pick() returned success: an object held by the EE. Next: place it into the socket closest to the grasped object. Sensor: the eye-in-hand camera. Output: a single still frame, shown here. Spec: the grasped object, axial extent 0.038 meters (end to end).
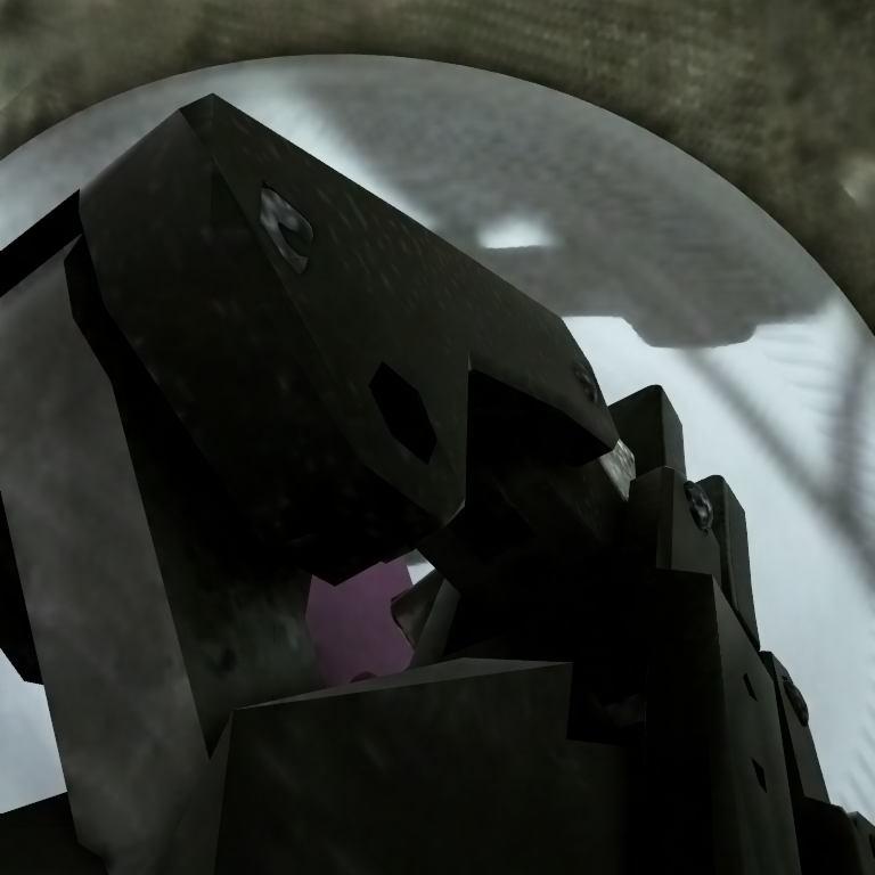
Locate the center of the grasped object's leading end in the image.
[415, 642]
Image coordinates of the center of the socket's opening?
[383, 722]
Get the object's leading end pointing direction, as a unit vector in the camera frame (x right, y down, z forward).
[-0.81, 0.58, 0.00]
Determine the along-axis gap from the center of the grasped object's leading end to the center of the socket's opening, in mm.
10.7
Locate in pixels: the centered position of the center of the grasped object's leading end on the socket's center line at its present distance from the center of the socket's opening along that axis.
[441, 689]
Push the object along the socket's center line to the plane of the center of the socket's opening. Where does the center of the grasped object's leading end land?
[358, 675]
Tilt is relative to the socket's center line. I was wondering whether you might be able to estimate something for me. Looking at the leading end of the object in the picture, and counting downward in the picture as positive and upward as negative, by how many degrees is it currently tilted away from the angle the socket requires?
+5.0°
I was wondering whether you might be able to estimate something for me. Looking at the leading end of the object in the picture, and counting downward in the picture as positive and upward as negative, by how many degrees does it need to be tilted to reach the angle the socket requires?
-5.0°
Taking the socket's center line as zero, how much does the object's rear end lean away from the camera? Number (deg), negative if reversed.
15.4
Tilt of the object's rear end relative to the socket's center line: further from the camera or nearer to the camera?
Further
